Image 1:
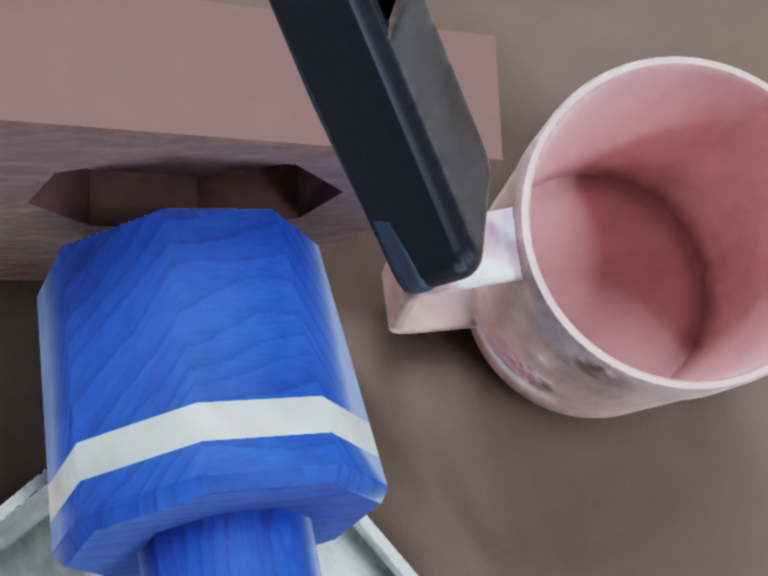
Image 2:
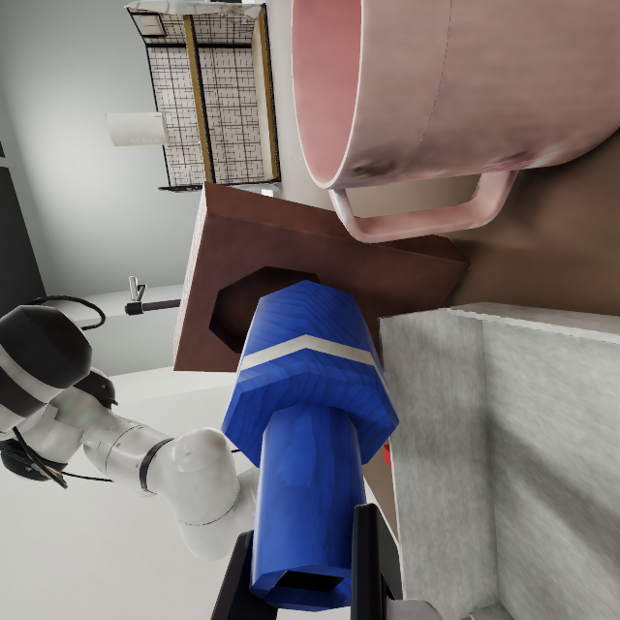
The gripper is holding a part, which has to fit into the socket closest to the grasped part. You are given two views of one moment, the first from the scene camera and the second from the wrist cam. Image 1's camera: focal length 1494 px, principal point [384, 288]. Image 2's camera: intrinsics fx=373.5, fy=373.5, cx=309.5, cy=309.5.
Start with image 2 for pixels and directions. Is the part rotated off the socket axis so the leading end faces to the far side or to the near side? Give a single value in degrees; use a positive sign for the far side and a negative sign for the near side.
11
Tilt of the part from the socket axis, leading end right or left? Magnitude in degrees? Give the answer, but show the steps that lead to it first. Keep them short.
Leading end at [308, 331]
50 mm back along its center line: [309, 407]
If it were straight, that would be at [335, 414]
The difference has a component of 23.2 px left
At about 2.35 px/mm, that's 23.2 / 2.35 = 9.9 mm
Its rear end leans asin(9.9 / 50) = 11° that way, so its leading end points right
Final answer: 11 deg right
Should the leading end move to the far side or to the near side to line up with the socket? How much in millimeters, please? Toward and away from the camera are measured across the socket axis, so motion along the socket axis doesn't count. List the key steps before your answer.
Image 2: leading end at [308, 331], socket at [272, 315]
Image 1: leading end at [178, 269], socket at [186, 197]
Let g be the gap along the axis, d the offset away from image 2's camera, and s the offset to the right in image 2
s ≈ 15.8 mm
In image 2 it looks 12.3 mm out along the axis: 0.71 g + 0.7 d - 0.04 s = 12.3
In image 1 it looks -2.1 mm across the axis (right is positive): -0.98 d + 0.21 s = -2.1
Solving: g = 12.8 mm, d = 5.5 mm
Final answer: 5.5 mm to the near side
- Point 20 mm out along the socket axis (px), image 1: [188, 288]
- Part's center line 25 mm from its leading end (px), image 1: [196, 372]
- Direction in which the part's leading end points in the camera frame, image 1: [-0.21, -0.90, 0.38]
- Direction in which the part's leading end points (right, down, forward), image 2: [-0.02, -0.59, 0.81]
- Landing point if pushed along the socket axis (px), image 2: [302, 314]
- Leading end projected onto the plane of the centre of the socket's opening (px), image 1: [177, 214]
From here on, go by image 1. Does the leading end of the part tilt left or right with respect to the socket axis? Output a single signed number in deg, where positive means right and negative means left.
-8
